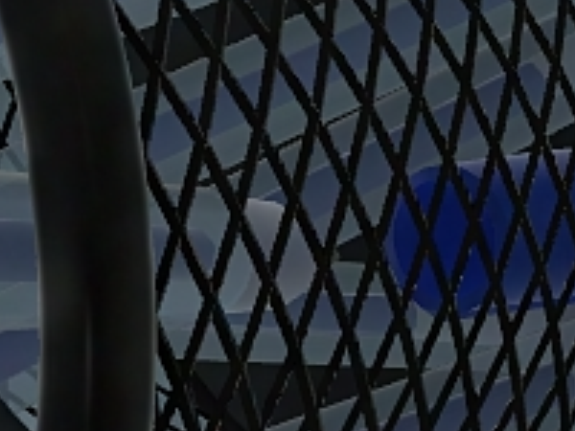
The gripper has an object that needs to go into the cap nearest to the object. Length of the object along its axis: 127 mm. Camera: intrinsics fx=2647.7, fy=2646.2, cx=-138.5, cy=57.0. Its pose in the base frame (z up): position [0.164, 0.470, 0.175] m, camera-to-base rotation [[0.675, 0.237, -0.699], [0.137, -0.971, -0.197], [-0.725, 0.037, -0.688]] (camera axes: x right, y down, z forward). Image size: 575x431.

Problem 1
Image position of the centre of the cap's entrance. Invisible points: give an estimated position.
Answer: (443, 239)
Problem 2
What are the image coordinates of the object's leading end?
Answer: (335, 256)
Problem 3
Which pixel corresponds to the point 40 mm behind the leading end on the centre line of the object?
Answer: (79, 251)
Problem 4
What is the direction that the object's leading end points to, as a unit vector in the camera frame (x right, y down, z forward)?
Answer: [0.48, 0.07, 0.88]
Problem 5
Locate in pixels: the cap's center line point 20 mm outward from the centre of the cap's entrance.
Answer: (244, 268)
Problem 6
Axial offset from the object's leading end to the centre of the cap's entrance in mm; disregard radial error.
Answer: 3 mm
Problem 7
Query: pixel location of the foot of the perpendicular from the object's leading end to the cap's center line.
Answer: (417, 243)
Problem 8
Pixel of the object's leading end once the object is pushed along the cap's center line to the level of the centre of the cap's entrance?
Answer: (361, 252)
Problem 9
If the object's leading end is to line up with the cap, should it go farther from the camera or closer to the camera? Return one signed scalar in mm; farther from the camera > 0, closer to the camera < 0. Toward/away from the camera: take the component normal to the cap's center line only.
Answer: -6
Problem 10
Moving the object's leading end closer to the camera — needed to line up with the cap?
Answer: Yes
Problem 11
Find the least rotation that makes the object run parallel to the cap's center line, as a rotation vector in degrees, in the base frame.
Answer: [10, -16, 0]
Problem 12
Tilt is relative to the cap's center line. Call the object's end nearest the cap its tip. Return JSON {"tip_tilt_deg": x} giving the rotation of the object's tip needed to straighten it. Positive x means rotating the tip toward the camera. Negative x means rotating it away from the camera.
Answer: {"tip_tilt_deg": 19}
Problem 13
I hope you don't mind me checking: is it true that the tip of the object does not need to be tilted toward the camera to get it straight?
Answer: No
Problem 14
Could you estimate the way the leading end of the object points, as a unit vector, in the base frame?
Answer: [-0.27, -0.18, -0.95]
